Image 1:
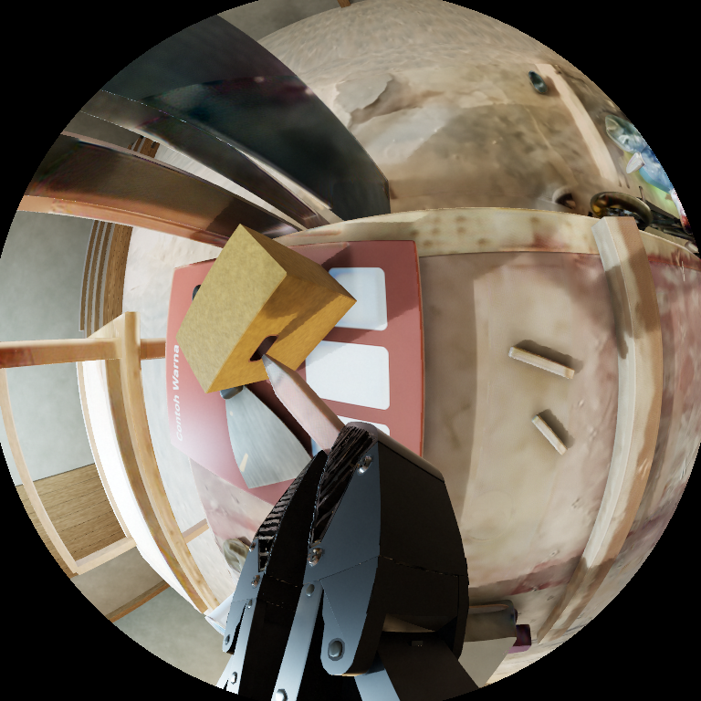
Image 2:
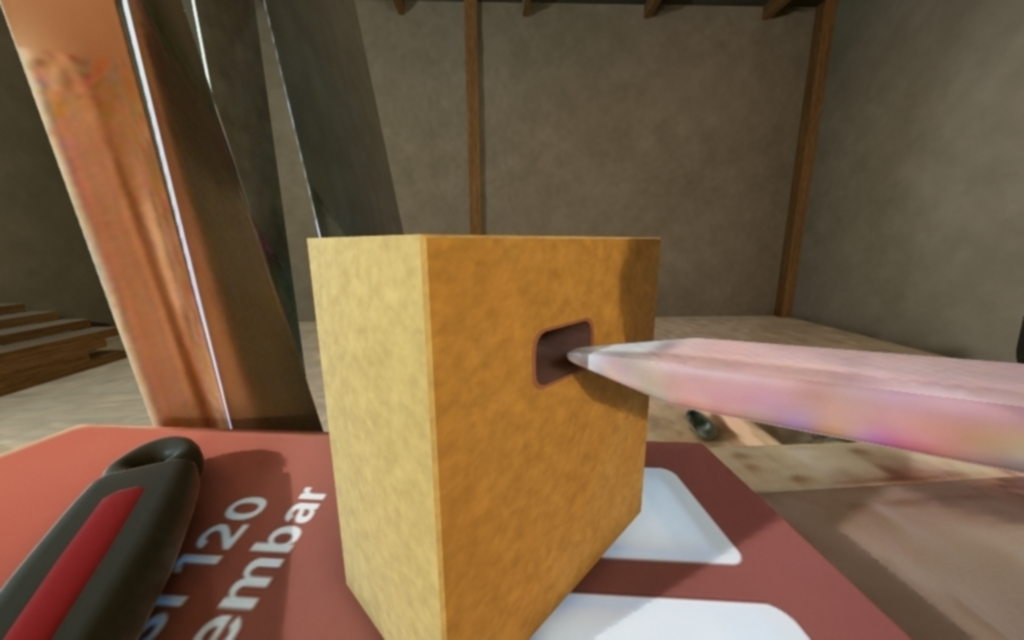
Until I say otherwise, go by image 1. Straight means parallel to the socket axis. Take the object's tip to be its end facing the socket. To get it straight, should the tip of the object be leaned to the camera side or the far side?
Lean it 6° to the camera side.
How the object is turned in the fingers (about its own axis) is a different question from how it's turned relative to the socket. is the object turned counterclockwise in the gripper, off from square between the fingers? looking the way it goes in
yes
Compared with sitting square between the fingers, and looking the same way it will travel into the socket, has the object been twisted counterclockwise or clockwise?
counterclockwise
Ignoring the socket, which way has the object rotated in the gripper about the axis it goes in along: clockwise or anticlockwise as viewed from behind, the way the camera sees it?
anticlockwise
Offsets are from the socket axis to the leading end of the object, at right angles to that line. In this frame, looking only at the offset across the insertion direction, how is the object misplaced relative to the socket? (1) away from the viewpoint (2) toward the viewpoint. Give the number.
1
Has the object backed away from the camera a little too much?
Yes
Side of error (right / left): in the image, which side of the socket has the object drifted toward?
Left
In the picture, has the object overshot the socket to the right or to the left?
It has overshot to the left.
